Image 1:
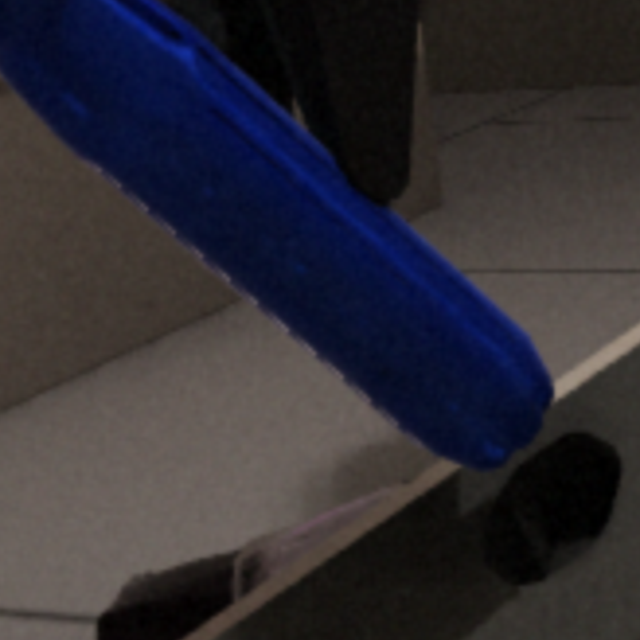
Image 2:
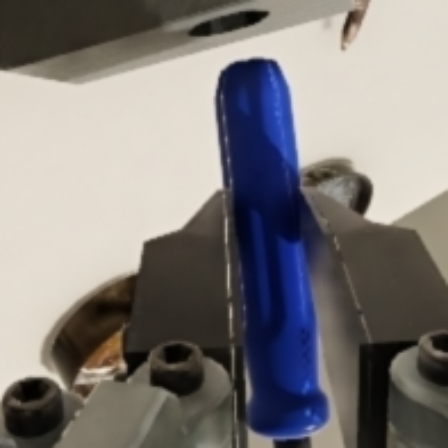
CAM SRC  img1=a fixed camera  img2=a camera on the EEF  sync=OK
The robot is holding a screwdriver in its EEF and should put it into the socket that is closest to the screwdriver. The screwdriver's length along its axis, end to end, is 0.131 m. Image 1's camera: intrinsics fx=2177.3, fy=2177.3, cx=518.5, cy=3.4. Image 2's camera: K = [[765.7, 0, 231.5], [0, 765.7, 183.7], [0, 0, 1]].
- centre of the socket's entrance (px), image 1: (551, 506)
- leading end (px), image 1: (517, 428)
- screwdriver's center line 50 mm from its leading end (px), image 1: (127, 79)
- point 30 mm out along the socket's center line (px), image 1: (356, 318)
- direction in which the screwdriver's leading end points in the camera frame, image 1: [0.66, 0.66, 0.35]
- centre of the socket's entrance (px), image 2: (228, 23)
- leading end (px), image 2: (248, 62)
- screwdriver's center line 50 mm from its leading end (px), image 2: (279, 334)
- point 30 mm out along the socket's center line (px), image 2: (263, 178)
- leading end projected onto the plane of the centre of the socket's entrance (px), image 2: (238, 18)
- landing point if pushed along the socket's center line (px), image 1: (568, 478)
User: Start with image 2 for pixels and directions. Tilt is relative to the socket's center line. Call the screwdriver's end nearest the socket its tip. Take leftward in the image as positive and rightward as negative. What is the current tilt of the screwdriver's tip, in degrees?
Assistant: -6°
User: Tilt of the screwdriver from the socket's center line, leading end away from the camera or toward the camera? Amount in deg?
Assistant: away, 6°
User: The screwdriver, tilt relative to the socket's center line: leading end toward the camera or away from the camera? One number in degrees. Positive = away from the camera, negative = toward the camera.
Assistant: 6
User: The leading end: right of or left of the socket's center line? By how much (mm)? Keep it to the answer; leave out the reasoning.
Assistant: right, 2.1 mm
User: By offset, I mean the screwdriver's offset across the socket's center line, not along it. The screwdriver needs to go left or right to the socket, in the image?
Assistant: Left
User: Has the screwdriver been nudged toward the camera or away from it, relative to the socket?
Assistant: Toward it
